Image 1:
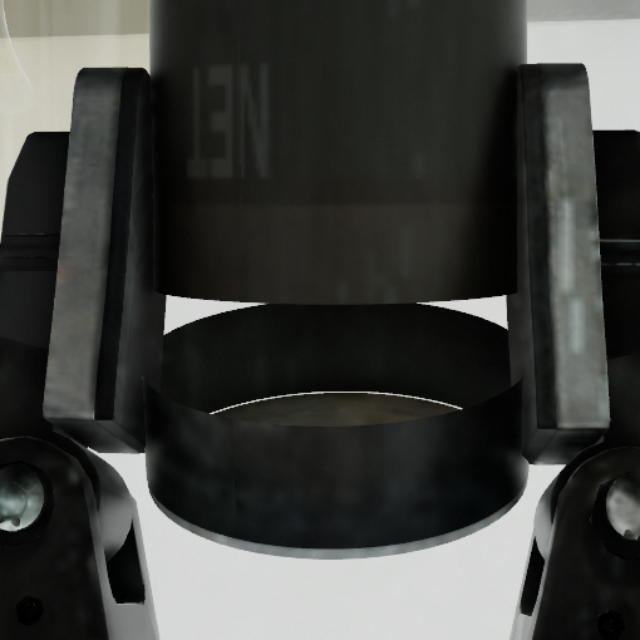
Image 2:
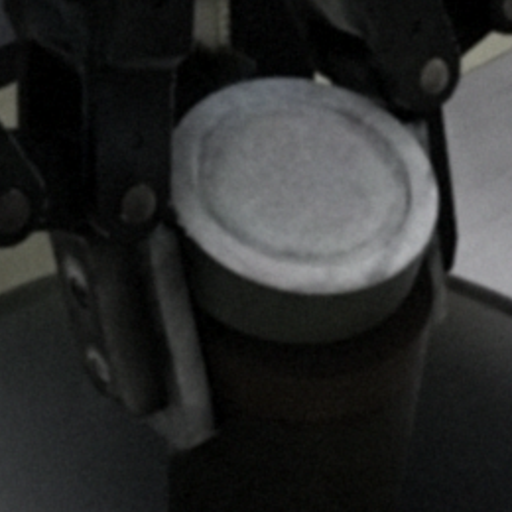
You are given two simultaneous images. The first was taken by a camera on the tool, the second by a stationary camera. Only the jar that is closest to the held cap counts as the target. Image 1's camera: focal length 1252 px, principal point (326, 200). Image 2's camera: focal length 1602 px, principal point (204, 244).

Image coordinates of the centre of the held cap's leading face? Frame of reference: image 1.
(335, 352)
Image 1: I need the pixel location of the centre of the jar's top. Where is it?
(339, 287)
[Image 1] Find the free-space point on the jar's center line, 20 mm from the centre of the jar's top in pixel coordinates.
(341, 472)
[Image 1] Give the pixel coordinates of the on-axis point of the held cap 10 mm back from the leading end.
(336, 442)
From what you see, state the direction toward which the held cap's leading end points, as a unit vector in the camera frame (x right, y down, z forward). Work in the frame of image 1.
[-0.02, -0.98, -0.20]
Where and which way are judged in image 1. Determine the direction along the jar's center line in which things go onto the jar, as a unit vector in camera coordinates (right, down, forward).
[-0.01, -1.00, -0.01]
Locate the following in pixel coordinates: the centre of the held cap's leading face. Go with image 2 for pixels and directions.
(287, 233)
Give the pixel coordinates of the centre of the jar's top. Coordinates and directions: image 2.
(302, 279)
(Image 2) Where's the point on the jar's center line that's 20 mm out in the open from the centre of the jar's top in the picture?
(312, 179)
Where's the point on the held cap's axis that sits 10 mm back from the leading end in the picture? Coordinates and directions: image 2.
(299, 191)
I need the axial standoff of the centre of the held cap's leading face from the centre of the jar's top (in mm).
6.5 mm
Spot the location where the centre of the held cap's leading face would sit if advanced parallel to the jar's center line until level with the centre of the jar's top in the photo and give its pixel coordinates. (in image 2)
(284, 264)
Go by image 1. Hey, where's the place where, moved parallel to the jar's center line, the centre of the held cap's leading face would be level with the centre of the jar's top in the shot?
(334, 290)
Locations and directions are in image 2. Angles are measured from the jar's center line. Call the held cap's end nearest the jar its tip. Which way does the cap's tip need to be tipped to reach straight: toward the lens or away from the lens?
Toward the lens, by 9°.
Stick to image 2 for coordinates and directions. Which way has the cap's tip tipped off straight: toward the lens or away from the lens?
Away from the lens, by 9°.
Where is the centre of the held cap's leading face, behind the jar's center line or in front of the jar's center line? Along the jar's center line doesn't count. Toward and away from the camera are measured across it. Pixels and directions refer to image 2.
behind
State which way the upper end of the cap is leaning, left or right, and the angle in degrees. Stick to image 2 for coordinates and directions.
Right, 7 degrees
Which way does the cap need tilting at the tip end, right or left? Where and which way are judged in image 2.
Right
